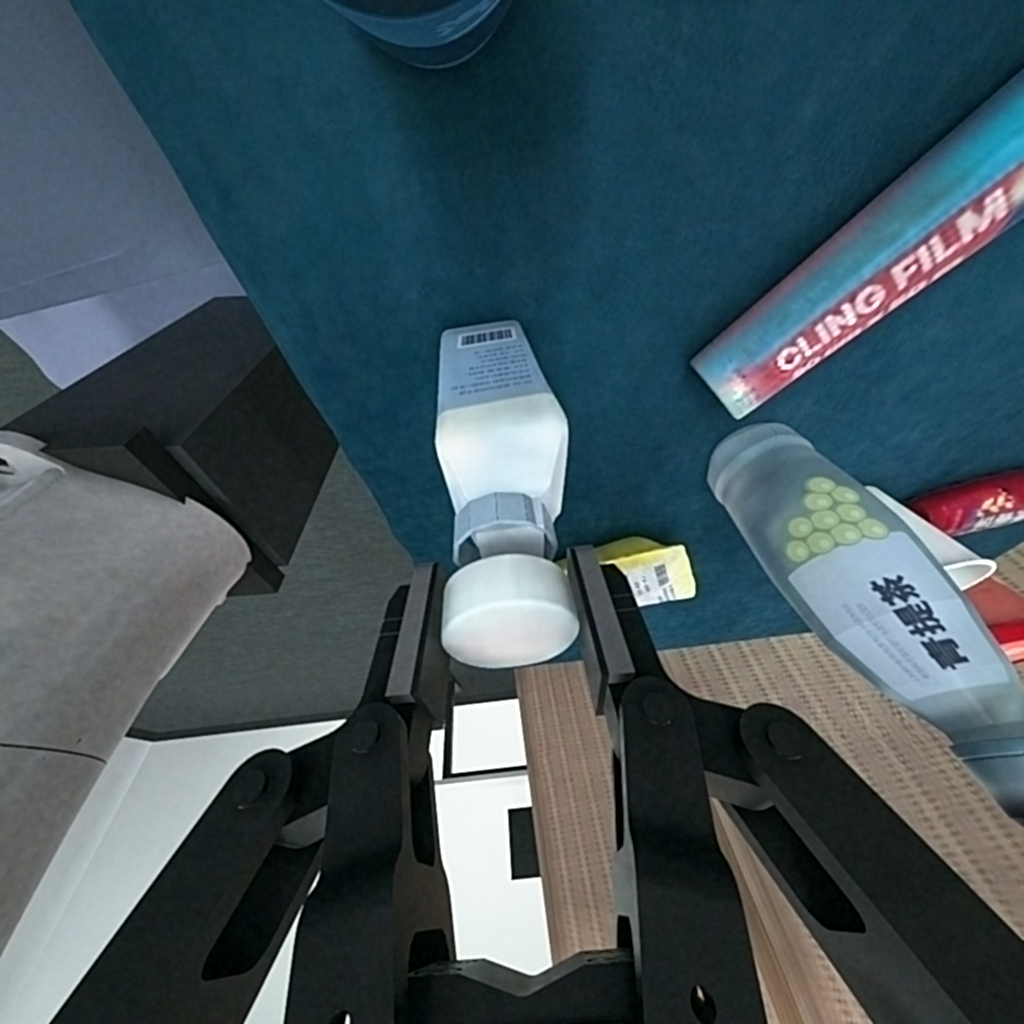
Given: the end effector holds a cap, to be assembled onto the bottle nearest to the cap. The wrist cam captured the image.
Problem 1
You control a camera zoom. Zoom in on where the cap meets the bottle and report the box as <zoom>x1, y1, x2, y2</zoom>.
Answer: <zoom>380, 480, 580, 680</zoom>
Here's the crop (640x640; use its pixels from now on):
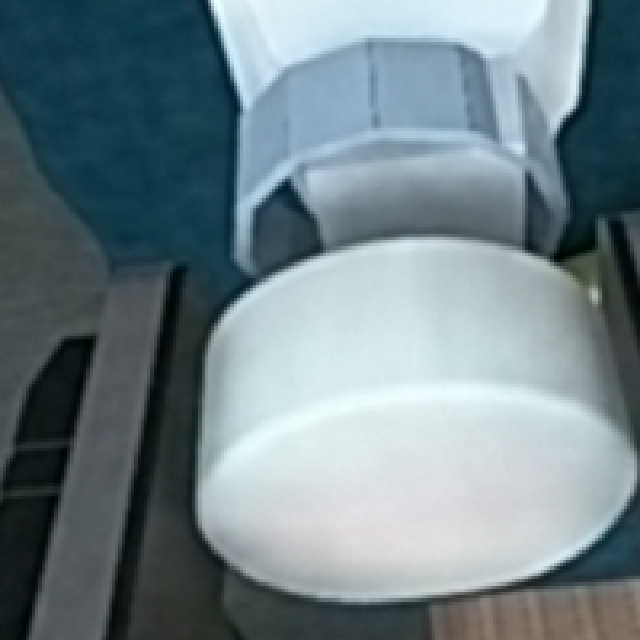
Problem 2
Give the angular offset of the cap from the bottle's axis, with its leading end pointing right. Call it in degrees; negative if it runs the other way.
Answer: 0
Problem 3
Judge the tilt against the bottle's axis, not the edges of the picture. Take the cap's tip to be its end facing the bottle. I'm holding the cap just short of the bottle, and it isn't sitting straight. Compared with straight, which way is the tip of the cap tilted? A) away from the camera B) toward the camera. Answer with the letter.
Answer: A
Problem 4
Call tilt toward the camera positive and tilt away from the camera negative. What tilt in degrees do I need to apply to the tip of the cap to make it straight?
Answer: +3°
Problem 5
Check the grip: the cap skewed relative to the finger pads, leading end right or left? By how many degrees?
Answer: 1° left
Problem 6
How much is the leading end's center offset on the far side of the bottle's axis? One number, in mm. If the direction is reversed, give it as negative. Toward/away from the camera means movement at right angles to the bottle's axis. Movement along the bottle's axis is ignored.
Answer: 2.1
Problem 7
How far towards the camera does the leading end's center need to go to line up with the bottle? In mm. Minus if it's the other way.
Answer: 2.1
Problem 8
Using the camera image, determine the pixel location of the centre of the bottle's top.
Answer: [403, 235]
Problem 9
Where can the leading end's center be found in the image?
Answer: [408, 362]
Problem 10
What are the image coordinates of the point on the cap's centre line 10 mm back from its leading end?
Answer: [415, 467]
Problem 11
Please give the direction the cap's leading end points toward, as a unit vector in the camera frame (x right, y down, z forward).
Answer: [-0.07, -0.70, 0.71]
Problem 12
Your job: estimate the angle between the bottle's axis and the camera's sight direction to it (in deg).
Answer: 55
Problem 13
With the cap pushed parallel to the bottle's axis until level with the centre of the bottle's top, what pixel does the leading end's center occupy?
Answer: [399, 248]
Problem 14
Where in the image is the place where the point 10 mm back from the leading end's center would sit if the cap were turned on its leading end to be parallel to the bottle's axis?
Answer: [417, 470]
